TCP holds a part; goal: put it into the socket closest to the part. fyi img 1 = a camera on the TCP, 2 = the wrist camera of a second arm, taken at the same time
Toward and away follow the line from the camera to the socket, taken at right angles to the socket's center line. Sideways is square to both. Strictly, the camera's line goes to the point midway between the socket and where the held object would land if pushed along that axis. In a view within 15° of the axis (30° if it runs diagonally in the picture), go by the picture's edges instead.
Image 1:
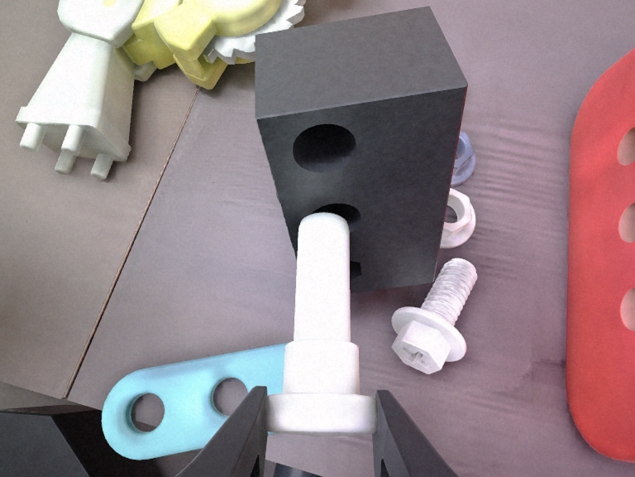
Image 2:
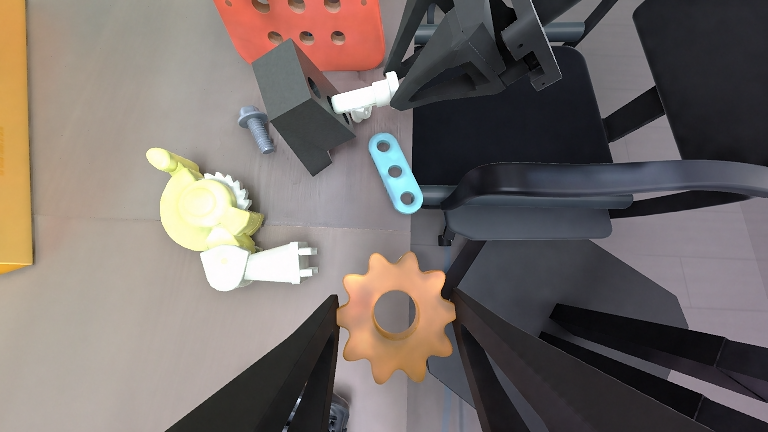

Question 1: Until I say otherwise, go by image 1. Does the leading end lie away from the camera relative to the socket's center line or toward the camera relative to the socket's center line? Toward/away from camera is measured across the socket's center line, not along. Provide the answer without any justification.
toward
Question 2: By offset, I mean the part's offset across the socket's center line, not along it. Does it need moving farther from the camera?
Yes.
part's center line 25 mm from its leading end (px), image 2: [362, 98]
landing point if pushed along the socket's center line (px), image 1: [323, 216]
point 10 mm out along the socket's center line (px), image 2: [342, 99]
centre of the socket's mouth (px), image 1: [334, 221]
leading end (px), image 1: [323, 221]
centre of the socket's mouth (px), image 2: [332, 104]
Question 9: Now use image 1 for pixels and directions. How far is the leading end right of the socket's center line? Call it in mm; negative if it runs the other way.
-3.1
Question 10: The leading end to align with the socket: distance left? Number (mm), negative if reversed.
-3.1
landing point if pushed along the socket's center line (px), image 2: [331, 106]
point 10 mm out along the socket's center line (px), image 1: [338, 248]
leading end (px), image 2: [333, 105]
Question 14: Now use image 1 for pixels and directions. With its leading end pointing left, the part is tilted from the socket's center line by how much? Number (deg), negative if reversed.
-7
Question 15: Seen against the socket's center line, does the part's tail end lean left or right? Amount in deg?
7 deg left
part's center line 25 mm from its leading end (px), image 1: [322, 305]
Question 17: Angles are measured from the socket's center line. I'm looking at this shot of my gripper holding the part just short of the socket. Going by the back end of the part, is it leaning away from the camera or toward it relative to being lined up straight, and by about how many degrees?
Away from the camera, 12°
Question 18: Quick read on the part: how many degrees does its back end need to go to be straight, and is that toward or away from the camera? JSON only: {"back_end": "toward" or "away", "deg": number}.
{"back_end": "toward", "deg": 12}
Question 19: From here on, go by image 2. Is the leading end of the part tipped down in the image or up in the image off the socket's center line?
up
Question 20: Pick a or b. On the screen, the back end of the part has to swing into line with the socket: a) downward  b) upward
b
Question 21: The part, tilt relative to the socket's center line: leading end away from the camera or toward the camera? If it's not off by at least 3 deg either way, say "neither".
toward
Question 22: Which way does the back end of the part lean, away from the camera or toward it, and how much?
Away from the camera, 5 degrees.
